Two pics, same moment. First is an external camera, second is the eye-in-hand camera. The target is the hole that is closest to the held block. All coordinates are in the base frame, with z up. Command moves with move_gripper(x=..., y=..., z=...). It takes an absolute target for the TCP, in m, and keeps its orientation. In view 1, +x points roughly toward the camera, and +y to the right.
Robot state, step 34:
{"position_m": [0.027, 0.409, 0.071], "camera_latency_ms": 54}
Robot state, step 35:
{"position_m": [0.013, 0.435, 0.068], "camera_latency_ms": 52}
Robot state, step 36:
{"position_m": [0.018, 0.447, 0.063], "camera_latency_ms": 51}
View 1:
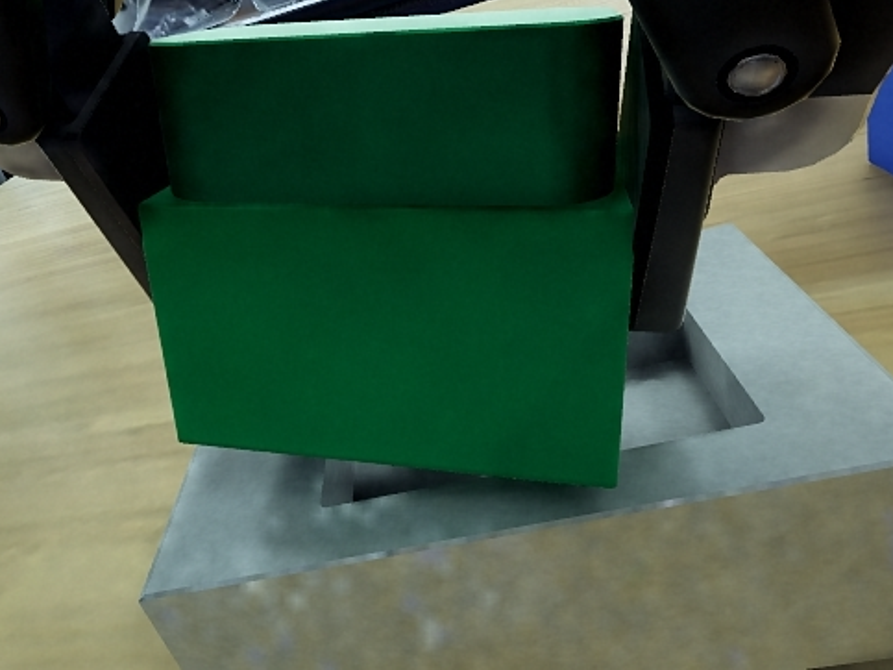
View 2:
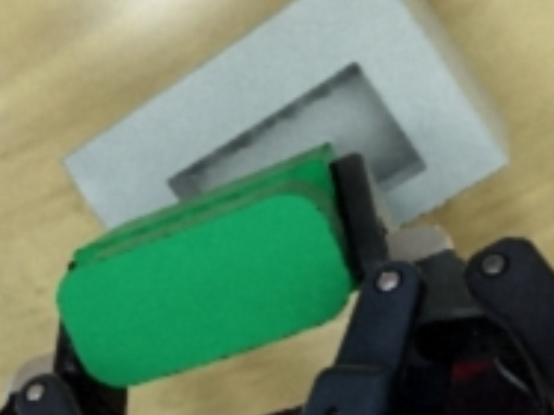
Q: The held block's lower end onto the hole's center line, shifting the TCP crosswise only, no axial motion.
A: move_gripper(x=0.011, y=0.465, z=0.063)

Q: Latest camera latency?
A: 51 ms

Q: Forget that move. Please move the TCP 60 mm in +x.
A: move_gripper(x=0.078, y=0.447, z=0.063)
